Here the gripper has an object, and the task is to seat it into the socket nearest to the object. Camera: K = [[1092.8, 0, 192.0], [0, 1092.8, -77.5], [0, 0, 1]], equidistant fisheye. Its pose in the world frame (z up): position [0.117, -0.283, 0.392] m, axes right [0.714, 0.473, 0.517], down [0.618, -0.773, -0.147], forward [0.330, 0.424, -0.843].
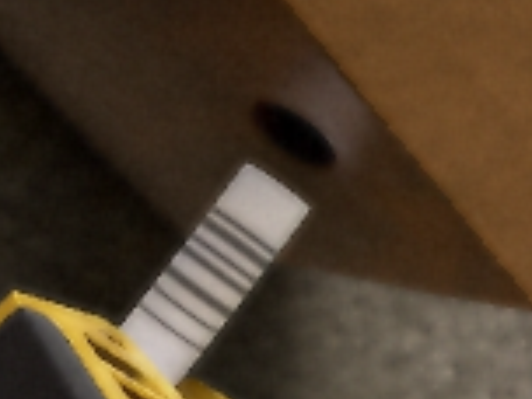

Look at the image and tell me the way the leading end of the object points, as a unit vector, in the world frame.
[0.03, 0.97, 0.23]

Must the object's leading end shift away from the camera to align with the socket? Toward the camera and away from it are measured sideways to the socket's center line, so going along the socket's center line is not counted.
no

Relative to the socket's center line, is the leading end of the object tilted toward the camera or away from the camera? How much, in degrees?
toward, 15°

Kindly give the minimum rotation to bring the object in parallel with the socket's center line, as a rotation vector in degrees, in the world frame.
[-13, 2, -7]

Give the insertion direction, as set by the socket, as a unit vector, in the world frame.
[0.15, 0.99, 0.00]

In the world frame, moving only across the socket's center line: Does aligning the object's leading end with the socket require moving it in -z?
no
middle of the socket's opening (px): (292, 135)
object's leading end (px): (277, 186)
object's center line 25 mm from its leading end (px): (166, 332)
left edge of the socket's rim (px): (251, 105)
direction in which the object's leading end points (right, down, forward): [0.60, -0.76, 0.23]
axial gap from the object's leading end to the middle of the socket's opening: 5.5 mm
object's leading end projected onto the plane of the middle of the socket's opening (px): (299, 155)
